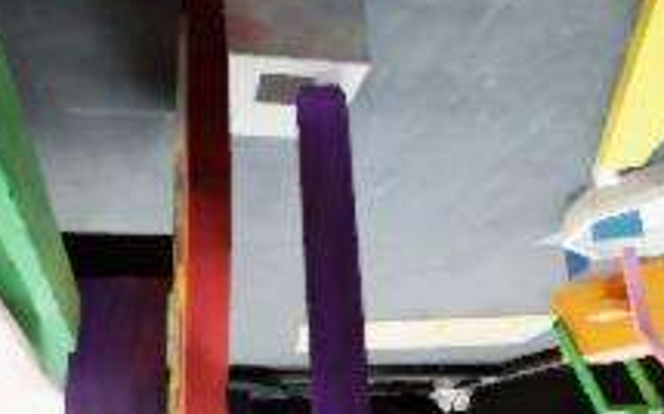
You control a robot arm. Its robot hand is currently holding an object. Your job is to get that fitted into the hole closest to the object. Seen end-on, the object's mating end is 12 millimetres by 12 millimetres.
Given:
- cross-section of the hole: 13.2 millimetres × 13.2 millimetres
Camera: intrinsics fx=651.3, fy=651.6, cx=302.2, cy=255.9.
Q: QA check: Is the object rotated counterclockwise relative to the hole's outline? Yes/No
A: Yes
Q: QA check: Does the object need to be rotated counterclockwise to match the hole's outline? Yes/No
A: No
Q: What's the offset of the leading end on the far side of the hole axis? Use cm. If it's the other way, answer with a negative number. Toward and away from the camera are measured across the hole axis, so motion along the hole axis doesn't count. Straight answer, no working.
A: 0.2
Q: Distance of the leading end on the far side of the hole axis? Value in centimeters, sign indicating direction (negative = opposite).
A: 0.2
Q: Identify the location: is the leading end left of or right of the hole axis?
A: right
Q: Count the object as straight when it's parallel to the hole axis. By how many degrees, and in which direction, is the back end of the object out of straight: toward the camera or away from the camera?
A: 2°, away from the camera
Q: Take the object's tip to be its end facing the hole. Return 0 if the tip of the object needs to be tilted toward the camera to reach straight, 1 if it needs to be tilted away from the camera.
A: 1
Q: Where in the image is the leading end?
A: [320, 93]
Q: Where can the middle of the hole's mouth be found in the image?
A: [284, 90]
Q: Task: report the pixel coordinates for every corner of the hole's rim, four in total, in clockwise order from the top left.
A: [261, 72], [317, 76], [305, 106], [253, 102]
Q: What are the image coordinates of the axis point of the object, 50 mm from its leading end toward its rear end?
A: [333, 296]
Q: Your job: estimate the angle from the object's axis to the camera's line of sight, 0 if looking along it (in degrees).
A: 61°
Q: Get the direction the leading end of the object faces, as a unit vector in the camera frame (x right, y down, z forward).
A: [-0.05, -0.96, 0.26]
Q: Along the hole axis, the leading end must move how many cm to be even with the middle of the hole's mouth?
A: 0.1 cm
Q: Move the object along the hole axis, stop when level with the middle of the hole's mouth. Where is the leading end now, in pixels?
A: [320, 91]
